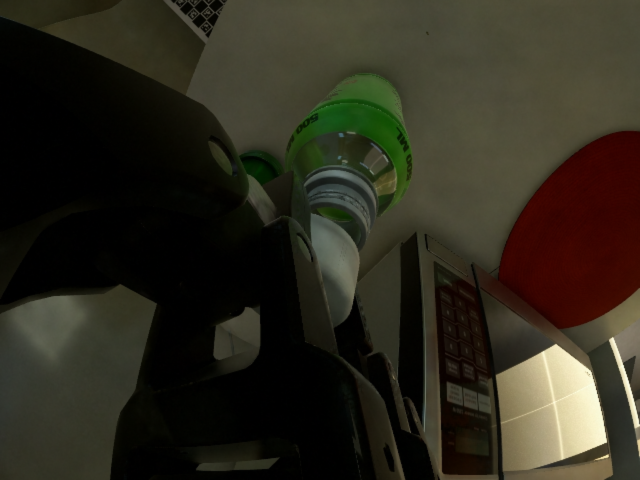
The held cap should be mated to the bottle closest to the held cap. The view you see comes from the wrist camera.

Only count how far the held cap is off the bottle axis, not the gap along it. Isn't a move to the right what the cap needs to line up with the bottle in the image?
Yes
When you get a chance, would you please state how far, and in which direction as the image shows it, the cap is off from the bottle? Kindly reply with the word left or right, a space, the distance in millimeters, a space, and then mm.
left 5 mm
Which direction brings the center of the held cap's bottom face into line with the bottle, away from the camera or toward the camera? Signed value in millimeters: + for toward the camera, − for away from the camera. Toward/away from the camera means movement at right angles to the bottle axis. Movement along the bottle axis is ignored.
-5
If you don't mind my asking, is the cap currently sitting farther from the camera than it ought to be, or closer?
closer
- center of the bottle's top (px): [330, 233]
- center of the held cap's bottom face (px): [307, 253]
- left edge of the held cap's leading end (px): [258, 237]
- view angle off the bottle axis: 39°
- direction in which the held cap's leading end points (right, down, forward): [0.21, -0.63, 0.75]
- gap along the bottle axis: 18 mm
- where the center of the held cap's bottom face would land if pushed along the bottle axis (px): [320, 218]
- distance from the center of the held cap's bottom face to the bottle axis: 7 mm
